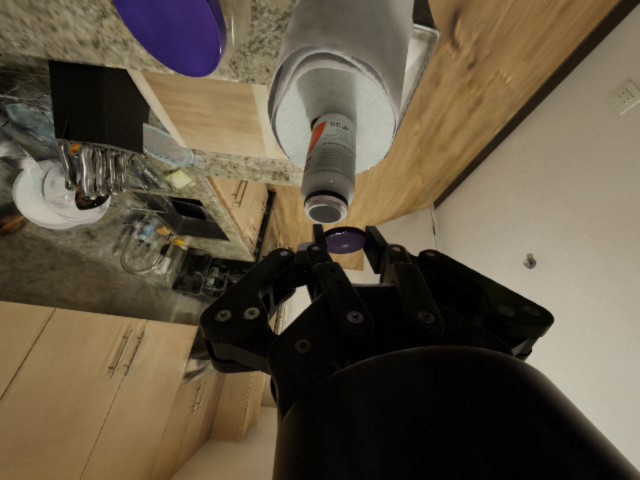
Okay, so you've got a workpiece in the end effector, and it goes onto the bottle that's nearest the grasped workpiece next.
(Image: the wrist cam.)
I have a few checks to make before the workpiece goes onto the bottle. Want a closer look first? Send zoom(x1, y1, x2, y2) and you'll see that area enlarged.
zoom(290, 150, 420, 280)
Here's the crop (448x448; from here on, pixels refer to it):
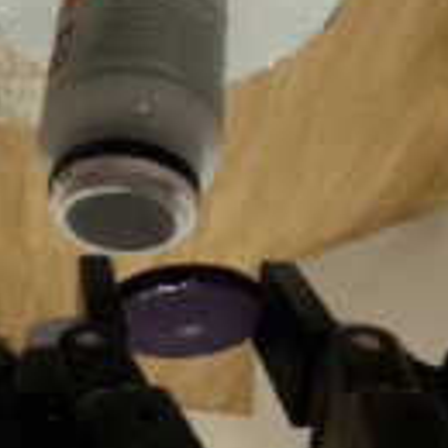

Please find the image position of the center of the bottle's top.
(120, 224)

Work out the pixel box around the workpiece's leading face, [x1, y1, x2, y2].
[102, 262, 265, 342]

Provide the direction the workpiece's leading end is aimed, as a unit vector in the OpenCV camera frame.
[-0.02, -0.88, 0.48]

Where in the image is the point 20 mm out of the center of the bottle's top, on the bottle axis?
(112, 295)

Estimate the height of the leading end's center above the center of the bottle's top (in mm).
22.3

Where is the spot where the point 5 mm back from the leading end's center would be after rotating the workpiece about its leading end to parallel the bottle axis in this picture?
(181, 325)

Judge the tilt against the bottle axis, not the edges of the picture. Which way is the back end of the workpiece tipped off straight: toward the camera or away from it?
The back end is tipped toward the camera.

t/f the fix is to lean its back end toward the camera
false

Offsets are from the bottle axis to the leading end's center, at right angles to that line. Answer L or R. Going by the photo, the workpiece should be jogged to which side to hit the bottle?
L
